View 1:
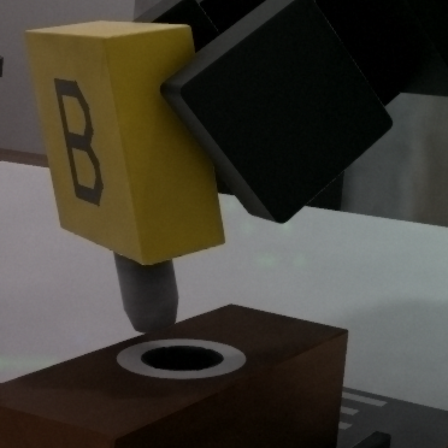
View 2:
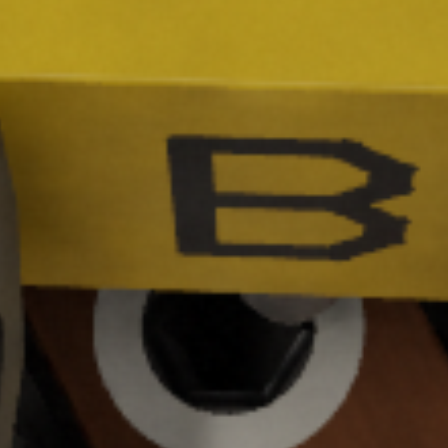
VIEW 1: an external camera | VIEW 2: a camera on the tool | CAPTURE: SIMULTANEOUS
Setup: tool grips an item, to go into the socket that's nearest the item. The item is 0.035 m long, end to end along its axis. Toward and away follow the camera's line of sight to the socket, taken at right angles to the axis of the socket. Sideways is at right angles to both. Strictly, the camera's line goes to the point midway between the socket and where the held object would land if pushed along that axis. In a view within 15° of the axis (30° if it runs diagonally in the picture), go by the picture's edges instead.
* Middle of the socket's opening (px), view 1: (182, 357)
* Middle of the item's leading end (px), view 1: (155, 326)
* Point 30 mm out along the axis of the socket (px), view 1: (206, 101)
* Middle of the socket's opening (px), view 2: (228, 327)
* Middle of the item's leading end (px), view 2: (290, 282)
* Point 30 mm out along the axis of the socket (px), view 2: (155, 254)
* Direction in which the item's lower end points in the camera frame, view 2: [0.02, 0.37, 0.93]
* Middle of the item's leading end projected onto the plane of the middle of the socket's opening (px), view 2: (294, 289)
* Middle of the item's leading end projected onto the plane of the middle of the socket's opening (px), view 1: (153, 351)
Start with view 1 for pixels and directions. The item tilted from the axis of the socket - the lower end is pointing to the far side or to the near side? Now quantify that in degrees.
Far side, 1°
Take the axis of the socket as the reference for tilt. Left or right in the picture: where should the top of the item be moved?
Right
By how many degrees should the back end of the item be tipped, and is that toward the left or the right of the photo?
13°, toward the right.
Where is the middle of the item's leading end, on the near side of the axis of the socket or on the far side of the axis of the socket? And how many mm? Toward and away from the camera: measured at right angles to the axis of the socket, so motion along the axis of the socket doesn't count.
Far side, 2.2 mm
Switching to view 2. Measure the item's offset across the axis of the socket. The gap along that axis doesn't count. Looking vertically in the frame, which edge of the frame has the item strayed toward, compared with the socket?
The top edge
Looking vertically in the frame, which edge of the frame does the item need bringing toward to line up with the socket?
The bottom edge
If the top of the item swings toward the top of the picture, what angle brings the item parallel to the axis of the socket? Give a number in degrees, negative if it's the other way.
-13
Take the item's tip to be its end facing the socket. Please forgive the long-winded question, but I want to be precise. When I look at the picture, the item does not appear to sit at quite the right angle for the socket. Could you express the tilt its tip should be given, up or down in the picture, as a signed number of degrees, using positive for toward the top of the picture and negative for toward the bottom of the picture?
+13°
